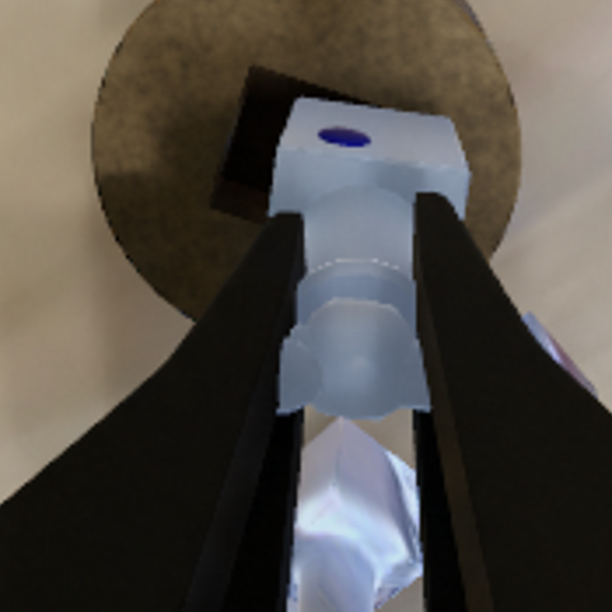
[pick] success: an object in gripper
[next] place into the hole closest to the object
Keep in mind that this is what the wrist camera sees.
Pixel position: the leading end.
(363, 182)

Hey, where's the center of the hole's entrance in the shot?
(303, 161)

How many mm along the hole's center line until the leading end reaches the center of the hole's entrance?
1.8 mm

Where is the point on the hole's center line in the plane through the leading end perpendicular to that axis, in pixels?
(302, 164)

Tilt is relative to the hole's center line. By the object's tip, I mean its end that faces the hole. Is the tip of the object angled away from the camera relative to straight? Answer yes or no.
yes

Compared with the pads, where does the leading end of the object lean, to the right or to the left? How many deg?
0°

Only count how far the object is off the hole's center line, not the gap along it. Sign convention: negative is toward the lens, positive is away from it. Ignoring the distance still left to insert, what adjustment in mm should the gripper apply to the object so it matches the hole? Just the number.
-1.1

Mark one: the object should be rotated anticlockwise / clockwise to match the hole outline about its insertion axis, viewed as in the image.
clockwise

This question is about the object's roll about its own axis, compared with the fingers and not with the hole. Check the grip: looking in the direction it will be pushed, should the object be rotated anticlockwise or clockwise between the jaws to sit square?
It should be rotated anticlockwise between the jaws.

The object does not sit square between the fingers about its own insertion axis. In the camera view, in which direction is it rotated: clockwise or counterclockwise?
Clockwise
